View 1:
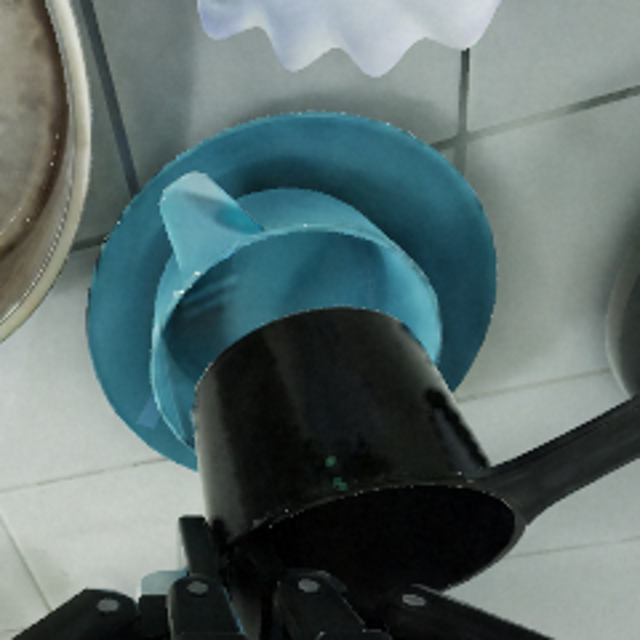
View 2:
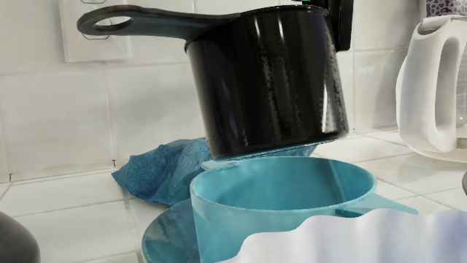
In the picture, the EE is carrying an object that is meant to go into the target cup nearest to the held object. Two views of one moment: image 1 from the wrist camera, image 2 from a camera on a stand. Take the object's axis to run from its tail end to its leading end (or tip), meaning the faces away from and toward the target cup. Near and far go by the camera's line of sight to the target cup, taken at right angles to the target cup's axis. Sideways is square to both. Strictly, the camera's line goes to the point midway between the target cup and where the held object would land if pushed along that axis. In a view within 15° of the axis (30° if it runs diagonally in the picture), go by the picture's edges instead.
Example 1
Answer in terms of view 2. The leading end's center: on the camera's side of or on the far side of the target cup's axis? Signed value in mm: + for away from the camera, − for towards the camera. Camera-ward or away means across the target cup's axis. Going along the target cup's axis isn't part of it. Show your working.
View 2: leading end at (280, 151), target cup at (280, 178)
View 1: leading end at (301, 388), target cup at (292, 367)
Let g be the gap along the axis, d the offset away from view 2's camera, and s the offset to the right in view 2
s ≈ 0.3 mm
In view 2 it looks 13.8 mm out along the axis: 0.96 g + 0.29 d = 13.8
In view 1 it looks 0.4 mm across the axis (right is positive): -0.55 d - 0.83 s = 0.4
Solving: g = 14.7 mm, d = -1.2 mm
So: -1.2

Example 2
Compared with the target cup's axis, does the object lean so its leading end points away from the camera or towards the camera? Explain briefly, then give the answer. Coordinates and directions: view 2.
If it were straight, the object would be seen about 77° from end-on
It's seen about 91° from end-on
Its tail end leans 91 - 77 = 14° away from the camera, so its leading end points towards the camera
So: Towards

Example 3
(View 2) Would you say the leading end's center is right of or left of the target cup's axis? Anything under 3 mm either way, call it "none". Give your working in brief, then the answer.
Leading end at (280, 151), target cup at (280, 178)
Gap along the axis ≈ 14.8 mm
Pushed straight in, it lands at (281, 179)
Its miss has a component of 0.7 px right
Scale that way ≈ 1.96 px/mm
Offset = 0.7 / 1.96 = 0.4 mm
So: none
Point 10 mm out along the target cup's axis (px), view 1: (298, 383)
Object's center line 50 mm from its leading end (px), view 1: (348, 528)
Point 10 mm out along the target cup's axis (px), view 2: (279, 159)
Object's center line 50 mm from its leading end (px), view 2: (261, 55)
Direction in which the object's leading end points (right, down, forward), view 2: [0.18, 0.98, -0.08]
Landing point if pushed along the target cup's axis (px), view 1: (292, 364)

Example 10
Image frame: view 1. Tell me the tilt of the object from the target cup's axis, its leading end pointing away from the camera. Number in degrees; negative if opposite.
-16

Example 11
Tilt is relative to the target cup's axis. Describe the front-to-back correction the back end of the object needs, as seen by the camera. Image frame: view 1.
Leaning toward the camera
